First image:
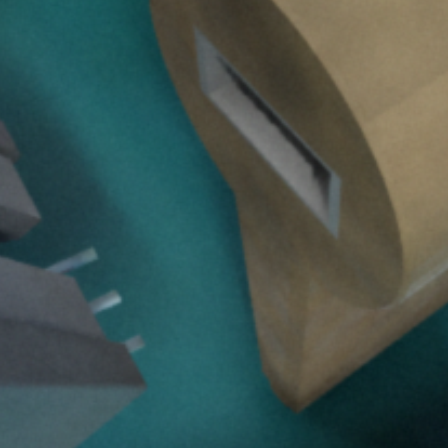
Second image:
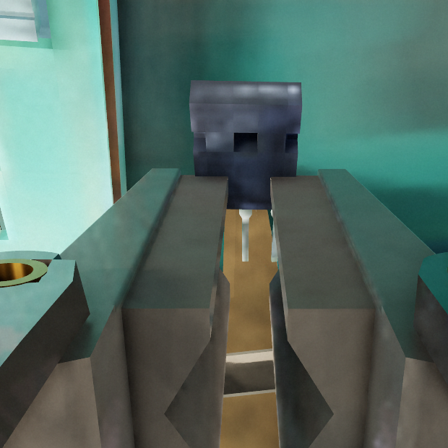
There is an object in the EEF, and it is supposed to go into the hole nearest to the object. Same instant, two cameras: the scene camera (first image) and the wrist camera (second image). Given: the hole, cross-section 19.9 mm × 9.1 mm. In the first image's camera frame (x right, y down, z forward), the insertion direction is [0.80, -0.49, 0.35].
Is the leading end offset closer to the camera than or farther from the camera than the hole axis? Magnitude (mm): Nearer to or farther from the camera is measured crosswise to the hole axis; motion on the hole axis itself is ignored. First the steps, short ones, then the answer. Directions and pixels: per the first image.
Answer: The first image: leading end at [118, 295], hole at [264, 131]
The second image: leading end at [245, 260], hole at [257, 371]
Let g be the gap along the axis, d the offset away from the first image's camera, and s the offset downward in the first image
s ≈ 6.0 mm
In the first image it looks 21.1 mm out along the axis: 0.94 g + 0.33 d - 0.01 s = 21.1
In the second image it looks 1.7 mm across the axis (right is positive): 0.57 d - 0.82 s = 1.7
Solving: g = 18.4 mm, d = 11.6 mm
Answer: Farther, 11.6 mm
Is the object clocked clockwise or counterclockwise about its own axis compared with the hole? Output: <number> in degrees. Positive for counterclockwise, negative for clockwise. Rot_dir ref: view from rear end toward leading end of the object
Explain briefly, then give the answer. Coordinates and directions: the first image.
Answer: Across its leading end, its midline runs from [93, 248] to [144, 344]
Matched to the hole, that would run from [93, 250] to [144, 342]
So it's rolled about 4° clockwise
Answer: -4
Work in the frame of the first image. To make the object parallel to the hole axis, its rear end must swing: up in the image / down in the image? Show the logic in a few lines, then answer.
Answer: Leading end at [118, 295]
10 mm back along its center line: [24, 339]
If it were straight, that would be at [30, 351]
The difference has a component of 13.6 px up in the image
At about 10.31 px/mm, that's 13.6 / 10.31 = 1.3 mm
Its rear end leans asin(1.3 / 10) = 7° that way, so its leading end points down in the image
Answer: Down
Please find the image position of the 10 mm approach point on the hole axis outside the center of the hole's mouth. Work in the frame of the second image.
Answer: [251, 342]
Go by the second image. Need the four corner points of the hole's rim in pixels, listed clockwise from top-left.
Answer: [207, 358], [304, 347], [309, 385], [208, 396]
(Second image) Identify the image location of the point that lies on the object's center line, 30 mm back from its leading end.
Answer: [245, 130]
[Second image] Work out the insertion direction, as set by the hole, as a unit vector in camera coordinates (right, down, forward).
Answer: [0.10, 0.55, 0.83]
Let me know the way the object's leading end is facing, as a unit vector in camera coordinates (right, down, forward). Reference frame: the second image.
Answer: [-0.02, 0.51, 0.86]
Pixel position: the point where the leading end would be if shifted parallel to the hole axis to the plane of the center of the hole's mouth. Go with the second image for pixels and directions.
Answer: [255, 319]
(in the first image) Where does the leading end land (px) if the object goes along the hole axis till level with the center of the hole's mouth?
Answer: [265, 200]
